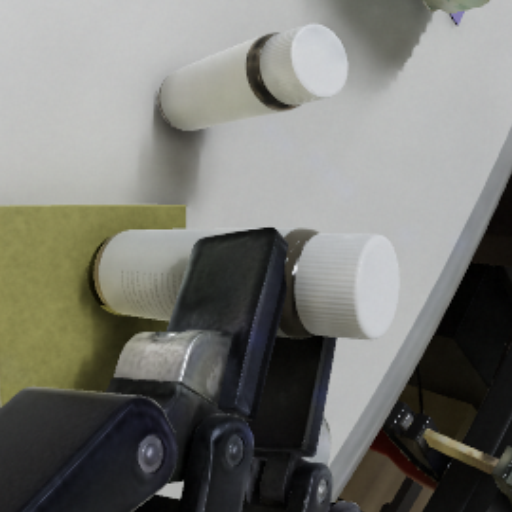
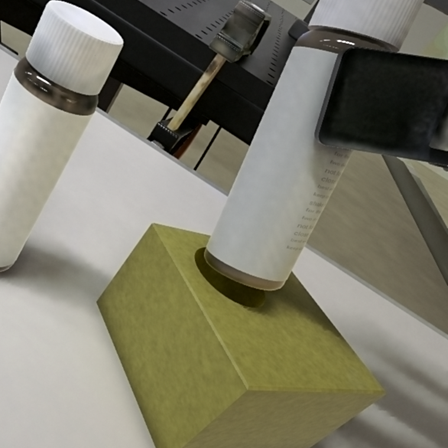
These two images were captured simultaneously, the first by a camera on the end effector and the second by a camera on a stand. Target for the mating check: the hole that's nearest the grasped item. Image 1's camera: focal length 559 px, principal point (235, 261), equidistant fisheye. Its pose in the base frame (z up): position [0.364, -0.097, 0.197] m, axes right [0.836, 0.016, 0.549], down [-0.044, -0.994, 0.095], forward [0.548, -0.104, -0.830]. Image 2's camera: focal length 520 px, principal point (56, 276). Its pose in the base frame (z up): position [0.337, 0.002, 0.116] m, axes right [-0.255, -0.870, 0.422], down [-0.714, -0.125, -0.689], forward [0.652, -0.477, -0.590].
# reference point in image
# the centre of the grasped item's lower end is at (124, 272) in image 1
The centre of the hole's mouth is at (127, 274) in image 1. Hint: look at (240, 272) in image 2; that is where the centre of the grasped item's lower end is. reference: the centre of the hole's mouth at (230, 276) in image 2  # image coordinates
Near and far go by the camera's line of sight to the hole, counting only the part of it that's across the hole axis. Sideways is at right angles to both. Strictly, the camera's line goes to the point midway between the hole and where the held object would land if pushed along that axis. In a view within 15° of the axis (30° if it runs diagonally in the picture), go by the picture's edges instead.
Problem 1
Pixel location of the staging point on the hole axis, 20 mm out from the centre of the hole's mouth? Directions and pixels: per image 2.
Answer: (274, 226)
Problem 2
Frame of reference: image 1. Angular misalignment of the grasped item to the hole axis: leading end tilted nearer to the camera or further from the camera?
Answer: Nearer
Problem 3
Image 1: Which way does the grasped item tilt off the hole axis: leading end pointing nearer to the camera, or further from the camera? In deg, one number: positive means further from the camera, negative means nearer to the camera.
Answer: -16
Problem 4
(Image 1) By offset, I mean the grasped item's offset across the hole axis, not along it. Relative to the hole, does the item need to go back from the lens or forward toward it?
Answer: Back from the lens, 3 mm.
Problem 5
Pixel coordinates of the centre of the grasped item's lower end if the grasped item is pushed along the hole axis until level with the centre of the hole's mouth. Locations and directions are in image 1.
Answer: (118, 270)
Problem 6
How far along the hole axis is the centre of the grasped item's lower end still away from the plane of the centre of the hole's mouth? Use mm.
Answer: 4 mm
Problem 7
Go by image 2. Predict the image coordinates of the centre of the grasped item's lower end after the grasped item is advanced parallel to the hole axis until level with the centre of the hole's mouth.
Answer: (231, 282)
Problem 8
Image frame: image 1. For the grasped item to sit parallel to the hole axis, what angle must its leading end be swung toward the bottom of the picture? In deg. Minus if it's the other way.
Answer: -8
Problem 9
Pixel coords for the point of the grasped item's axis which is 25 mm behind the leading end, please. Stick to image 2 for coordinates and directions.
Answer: (279, 191)
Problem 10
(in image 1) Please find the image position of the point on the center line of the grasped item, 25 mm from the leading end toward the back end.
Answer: (187, 276)
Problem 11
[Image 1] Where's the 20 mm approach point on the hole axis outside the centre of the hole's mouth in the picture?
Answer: (157, 282)
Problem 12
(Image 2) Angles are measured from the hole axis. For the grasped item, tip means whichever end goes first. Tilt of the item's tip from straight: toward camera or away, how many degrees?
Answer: Toward, 8°
